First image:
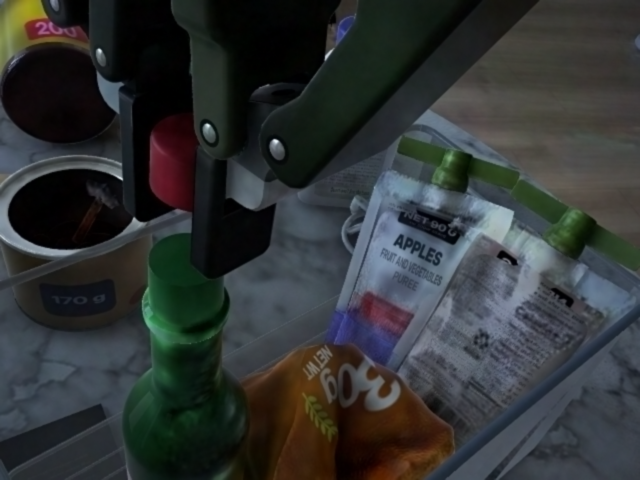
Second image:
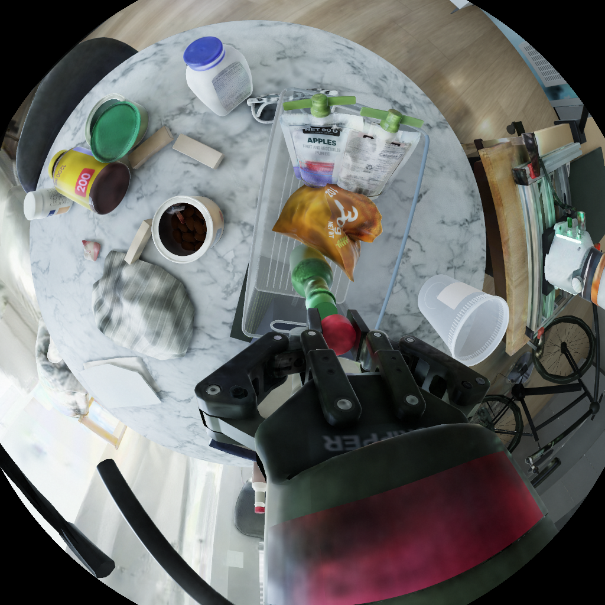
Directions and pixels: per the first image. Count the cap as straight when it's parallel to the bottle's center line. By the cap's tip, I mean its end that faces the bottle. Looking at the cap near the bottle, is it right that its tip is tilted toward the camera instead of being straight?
Yes
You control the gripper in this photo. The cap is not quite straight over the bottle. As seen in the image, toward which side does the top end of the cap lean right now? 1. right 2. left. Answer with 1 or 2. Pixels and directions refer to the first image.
1
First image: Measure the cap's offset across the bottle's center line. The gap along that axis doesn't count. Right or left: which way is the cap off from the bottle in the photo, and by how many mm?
Right, 3.0 mm
